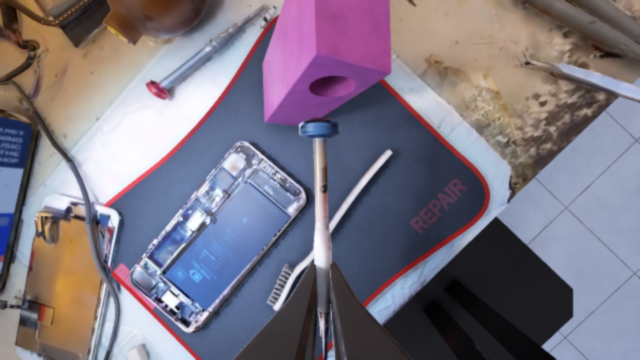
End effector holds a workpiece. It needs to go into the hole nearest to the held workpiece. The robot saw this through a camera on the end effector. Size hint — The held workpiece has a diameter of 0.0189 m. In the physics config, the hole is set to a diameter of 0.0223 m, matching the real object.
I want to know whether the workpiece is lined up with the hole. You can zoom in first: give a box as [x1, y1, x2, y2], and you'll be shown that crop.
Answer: [200, 20, 440, 260]
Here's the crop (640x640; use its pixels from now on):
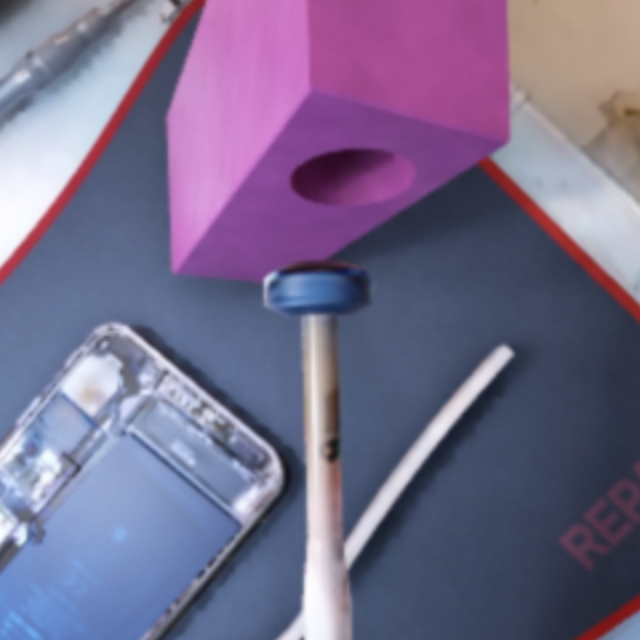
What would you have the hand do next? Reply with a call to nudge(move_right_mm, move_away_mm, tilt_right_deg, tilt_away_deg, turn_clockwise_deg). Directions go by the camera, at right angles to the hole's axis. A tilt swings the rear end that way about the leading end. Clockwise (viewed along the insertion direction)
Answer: nudge(6.4, 4.1, 1, -5, 0)
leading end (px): (318, 266)
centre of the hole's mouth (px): (352, 180)
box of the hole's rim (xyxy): [290, 148, 415, 206]
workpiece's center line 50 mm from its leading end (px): (323, 548)
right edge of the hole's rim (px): (415, 177)
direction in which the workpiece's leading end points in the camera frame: [-0.02, -0.99, -0.11]
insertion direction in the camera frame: [-0.03, -1.00, -0.02]
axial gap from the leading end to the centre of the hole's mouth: 16.2 mm
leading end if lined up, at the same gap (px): (355, 271)
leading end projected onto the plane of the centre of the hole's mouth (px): (315, 171)
